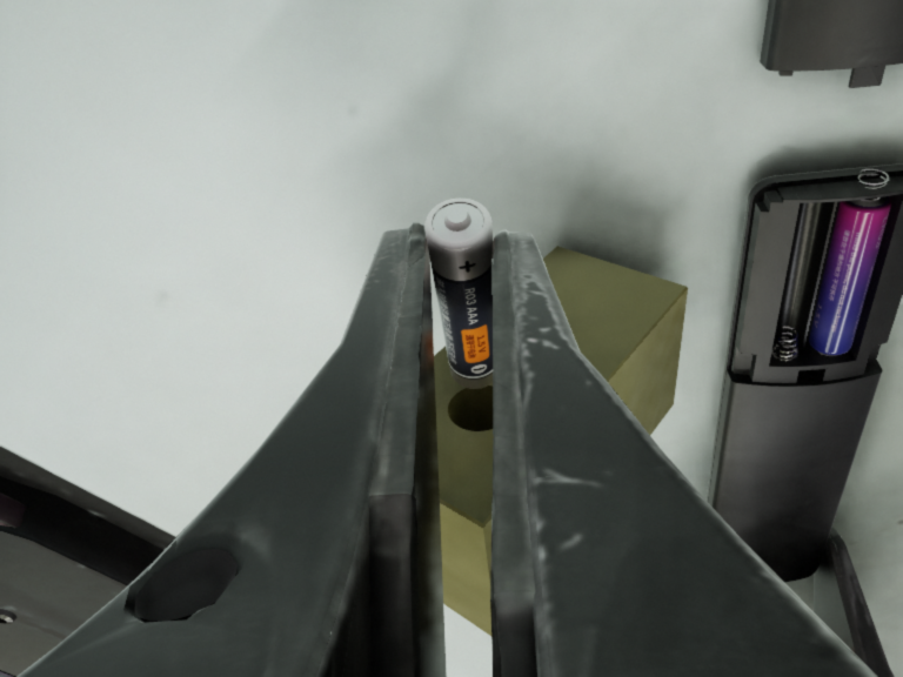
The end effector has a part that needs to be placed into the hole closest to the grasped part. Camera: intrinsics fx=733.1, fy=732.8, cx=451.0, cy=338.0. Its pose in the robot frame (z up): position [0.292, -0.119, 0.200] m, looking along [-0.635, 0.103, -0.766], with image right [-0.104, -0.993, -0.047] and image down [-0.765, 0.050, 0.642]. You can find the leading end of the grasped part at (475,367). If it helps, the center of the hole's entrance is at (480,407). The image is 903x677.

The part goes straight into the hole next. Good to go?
Not yet. Tilt the part's rear end 17° away from the viewer, pivoting on its leading end. Shift the part 5.7 mm toward the viewer. Then push it straight in.

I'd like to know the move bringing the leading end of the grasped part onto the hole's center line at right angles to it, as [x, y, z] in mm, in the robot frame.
[0.0, -0.5, 5.6]

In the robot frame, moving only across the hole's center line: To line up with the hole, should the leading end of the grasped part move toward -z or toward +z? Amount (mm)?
+z, 5.6 mm

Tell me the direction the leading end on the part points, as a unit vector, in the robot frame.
[-0.96, 0.02, -0.29]

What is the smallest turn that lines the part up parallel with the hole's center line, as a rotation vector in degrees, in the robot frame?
[0, 17, 1]

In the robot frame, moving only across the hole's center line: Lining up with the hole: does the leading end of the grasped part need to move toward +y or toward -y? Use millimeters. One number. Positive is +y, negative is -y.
-0.5

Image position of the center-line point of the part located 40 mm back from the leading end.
(459,232)

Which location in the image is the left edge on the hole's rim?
(447,410)

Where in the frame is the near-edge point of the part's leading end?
(478,390)

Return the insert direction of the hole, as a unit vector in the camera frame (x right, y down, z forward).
[0.10, 0.77, 0.64]

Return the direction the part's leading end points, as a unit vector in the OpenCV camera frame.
[0.09, 0.54, 0.83]

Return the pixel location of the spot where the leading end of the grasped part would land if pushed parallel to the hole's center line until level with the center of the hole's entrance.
(477,387)

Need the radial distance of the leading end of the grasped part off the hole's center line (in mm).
5.7 mm
